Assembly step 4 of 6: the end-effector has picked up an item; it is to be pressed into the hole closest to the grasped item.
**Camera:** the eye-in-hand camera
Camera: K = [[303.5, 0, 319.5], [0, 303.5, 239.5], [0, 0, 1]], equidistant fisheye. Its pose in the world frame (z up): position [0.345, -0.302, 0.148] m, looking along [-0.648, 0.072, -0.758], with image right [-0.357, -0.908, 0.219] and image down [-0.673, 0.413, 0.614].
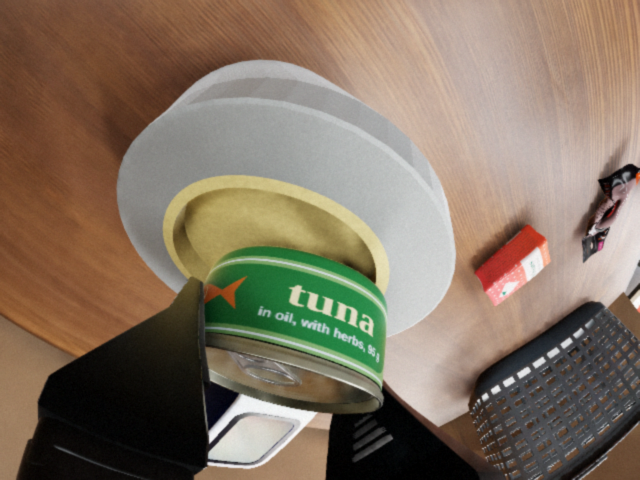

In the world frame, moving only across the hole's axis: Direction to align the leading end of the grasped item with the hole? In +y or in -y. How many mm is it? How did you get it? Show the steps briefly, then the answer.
Move right ≈ -13.4 mm, along [-0.58, -0.74, 0.33]
Move away from the camera ≈ -13.4 mm, along [-0.81, 0.53, -0.24]
y: -13.4 × -0.74 + -13.4 × 0.53 = 2.8 mm
Answer: 2.8 mm +y
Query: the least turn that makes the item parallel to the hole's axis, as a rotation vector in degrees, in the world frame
[1, 1, 0]
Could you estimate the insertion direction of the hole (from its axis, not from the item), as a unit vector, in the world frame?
[0.00, -0.41, -0.91]
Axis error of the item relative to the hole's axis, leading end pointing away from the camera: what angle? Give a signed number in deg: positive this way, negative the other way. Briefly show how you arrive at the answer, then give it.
If it were straight, the item would be seen about 61° from end-on
It's seen about 63° from end-on
Its rear end leans 63 - 61 = 2° away from the camera, so its leading end points towards the camera
Answer: -2
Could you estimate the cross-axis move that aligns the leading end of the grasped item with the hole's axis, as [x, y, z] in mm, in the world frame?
[18.7, 2.8, -1.3]
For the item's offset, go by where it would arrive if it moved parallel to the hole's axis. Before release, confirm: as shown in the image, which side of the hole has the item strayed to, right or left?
Right
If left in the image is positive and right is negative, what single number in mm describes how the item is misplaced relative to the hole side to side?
-13.4 mm
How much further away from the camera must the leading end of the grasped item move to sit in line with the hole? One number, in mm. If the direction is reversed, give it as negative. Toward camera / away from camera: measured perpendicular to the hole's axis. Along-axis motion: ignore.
-13.4
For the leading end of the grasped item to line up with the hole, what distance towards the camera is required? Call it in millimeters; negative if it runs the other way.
13.4
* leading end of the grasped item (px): (296,301)
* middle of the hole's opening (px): (268,272)
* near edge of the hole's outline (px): (285,192)
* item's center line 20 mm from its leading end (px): (284,347)
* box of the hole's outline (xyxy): [173, 188, 375, 324]
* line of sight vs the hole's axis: 57 deg
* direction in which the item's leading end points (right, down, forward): [0.19, -0.74, 0.64]
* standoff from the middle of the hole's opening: 1.0 mm
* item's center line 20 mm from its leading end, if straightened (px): (284,347)
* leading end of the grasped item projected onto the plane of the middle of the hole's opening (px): (297,299)
